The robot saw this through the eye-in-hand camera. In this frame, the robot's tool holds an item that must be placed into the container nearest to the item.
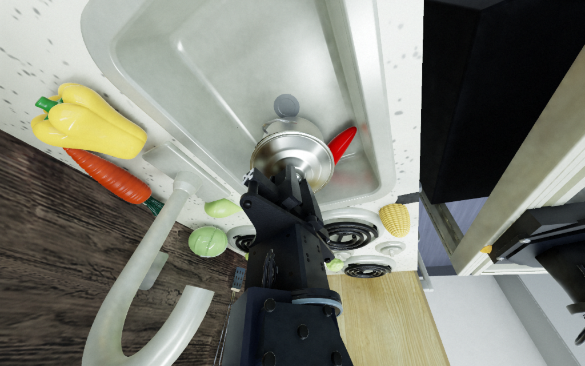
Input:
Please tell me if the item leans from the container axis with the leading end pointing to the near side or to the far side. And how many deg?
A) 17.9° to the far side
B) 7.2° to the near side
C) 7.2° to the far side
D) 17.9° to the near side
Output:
C

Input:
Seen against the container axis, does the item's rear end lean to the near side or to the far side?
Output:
Near side

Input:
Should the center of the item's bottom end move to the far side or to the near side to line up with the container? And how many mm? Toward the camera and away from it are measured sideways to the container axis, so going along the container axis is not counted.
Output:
27.7 mm to the near side

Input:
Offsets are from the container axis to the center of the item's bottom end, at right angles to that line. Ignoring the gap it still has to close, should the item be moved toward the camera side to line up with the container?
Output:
Yes
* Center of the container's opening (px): (280, 142)
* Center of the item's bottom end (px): (292, 169)
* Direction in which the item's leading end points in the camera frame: [0.00, -0.68, 0.73]
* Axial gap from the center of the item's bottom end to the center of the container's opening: 6.1 mm
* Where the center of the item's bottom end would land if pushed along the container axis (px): (292, 165)
